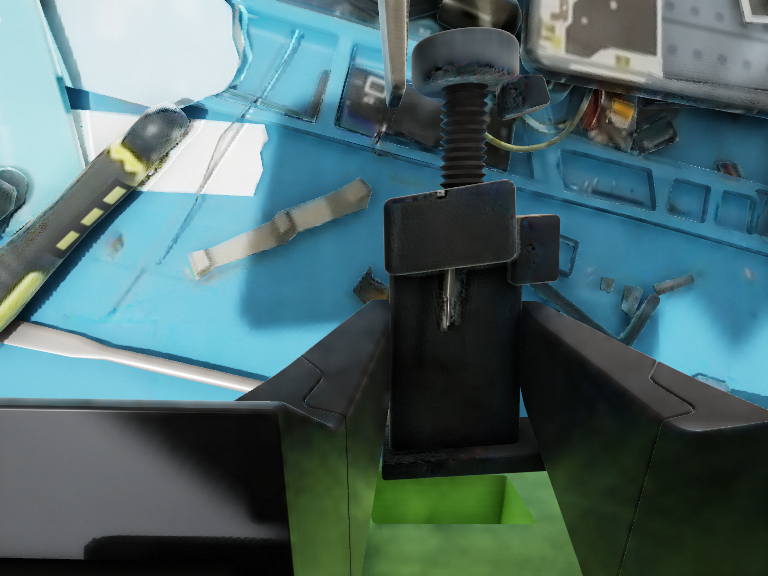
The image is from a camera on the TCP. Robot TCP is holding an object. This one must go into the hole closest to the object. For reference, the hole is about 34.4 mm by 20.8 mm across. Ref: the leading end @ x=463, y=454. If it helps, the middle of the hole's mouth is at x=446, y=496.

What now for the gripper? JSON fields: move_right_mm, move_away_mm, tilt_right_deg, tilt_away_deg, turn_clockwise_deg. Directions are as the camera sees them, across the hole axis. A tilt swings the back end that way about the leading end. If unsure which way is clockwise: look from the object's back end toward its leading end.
{"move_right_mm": -2.4, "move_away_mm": 3.1, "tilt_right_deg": 8, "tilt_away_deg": 1, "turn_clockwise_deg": -7}
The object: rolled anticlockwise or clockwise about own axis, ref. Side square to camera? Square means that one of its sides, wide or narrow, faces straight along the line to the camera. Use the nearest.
Anticlockwise
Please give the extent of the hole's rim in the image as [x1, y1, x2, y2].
[364, 470, 540, 527]
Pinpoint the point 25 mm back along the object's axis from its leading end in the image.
x=460, y=338
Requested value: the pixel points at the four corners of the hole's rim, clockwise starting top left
x=364, y=470, x=506, y=475, x=540, y=527, x=372, y=523
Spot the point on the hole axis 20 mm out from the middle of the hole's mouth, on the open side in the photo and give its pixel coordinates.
x=457, y=410
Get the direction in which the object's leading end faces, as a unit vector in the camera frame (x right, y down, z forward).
[0.05, 0.99, 0.14]
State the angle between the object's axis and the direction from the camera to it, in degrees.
64
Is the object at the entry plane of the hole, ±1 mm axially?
No
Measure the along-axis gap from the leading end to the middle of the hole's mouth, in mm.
11.7
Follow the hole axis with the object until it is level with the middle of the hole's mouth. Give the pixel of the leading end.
x=456, y=506
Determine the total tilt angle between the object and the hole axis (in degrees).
8
